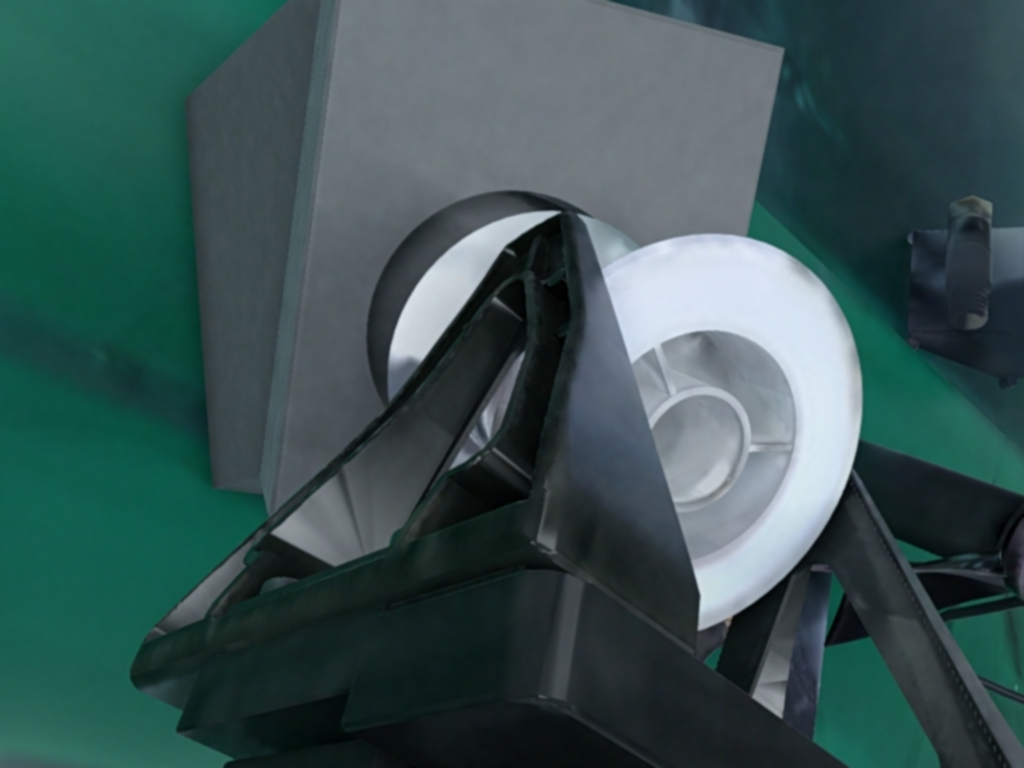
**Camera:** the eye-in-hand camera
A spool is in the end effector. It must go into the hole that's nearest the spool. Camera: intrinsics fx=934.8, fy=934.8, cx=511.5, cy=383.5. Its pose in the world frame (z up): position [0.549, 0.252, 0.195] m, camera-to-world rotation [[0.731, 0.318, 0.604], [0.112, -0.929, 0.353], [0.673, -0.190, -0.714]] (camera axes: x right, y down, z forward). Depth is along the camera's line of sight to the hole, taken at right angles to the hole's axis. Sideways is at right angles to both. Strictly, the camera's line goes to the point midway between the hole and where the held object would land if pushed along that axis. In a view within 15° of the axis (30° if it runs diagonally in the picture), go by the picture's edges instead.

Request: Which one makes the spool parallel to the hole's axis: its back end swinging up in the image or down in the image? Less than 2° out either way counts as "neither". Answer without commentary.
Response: neither
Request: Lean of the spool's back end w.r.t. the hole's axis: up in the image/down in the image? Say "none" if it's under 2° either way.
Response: none
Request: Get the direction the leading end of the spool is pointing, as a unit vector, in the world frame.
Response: [0.16, 0.51, -0.85]
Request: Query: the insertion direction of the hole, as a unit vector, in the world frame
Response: [0.27, 0.48, -0.84]
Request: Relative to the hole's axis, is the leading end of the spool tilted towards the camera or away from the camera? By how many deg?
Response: Towards, 7°
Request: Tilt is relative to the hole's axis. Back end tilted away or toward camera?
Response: away
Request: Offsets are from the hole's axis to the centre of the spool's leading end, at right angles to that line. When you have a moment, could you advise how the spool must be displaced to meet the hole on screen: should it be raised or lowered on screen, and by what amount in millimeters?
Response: Raised, 3 mm
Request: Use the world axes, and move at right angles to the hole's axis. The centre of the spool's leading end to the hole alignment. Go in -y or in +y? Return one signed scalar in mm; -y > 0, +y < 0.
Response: -3
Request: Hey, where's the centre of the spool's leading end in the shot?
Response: [541, 368]
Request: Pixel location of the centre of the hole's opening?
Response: [512, 336]
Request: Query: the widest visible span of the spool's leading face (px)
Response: 313 px
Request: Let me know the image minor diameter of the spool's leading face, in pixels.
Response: 277 px
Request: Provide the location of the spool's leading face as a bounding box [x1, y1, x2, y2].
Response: [386, 211, 677, 512]
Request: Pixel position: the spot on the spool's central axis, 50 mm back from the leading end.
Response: [672, 444]
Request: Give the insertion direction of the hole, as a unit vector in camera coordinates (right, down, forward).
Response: [-0.31, -0.20, 0.93]
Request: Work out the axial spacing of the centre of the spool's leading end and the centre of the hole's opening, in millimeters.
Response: 24 mm
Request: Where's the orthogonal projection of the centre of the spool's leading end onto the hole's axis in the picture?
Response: [548, 353]
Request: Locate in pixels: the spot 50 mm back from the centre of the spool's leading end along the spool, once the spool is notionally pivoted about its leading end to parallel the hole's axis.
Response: [647, 425]
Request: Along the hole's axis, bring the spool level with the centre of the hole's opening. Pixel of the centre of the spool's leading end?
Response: [506, 349]
